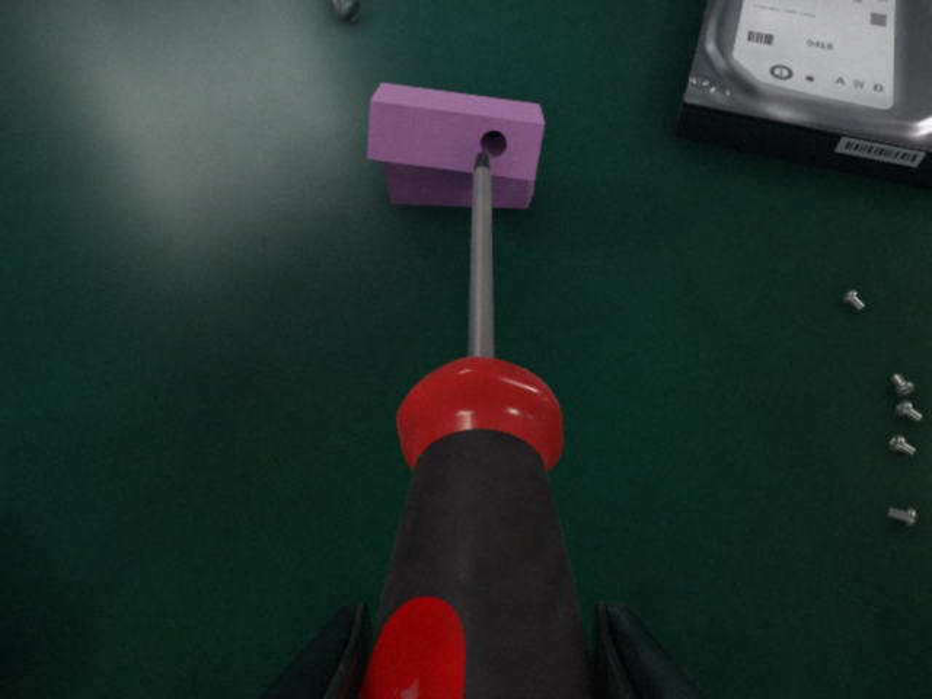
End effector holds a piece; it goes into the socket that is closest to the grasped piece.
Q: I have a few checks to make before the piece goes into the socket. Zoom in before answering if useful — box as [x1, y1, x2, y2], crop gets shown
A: [420, 70, 570, 220]
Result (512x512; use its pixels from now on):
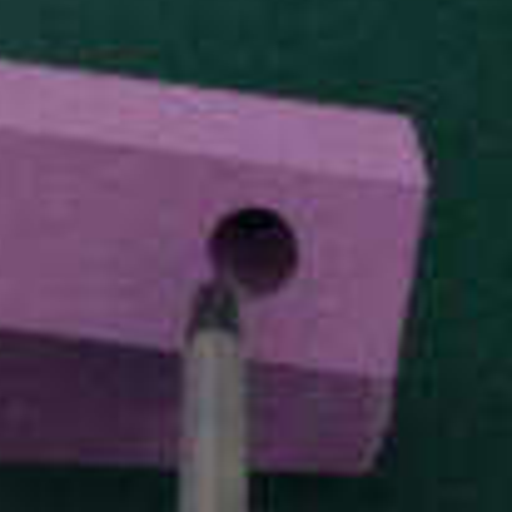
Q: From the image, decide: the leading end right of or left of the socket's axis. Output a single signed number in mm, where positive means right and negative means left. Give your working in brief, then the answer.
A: Leading end at [214, 286], socket at [252, 253]
Gap along the axis ≈ 20.7 mm
Pushed straight in, it lands at [215, 223]
Its miss has a component of 38.1 px left
Scale that way ≈ 11.03 px/mm
Offset = 38.1 / 11.03 = 3.5 mm
=> -3.5
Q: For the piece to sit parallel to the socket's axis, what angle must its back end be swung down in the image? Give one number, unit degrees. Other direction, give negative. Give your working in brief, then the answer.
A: Leading end at [214, 286]
30 mm back along its center line: [209, 451]
If it were straight, that would be at [212, 401]
The difference has a component of 51.3 px down in the image
At about 13.29 px/mm, that's 51.3 / 13.29 = 3.9 mm
Its back end leans asin(3.9 / 30) = 7° that way, so its leading end points up in the image
=> -7
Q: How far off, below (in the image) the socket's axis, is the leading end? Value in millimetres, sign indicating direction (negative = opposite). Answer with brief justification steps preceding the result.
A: Leading end at [214, 286], socket at [252, 253]
Gap along the axis ≈ 20.7 mm
Pushed straight in, it lands at [215, 223]
Its miss has a component of 29.8 px up in the image
Scale that way ≈ 11.13 px/mm
Offset = 29.8 / 11.13 = 2.7 mm
=> -2.7
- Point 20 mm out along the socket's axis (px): [255, 316]
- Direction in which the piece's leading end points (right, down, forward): [0.03, -0.62, 0.79]
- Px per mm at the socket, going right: 11.0
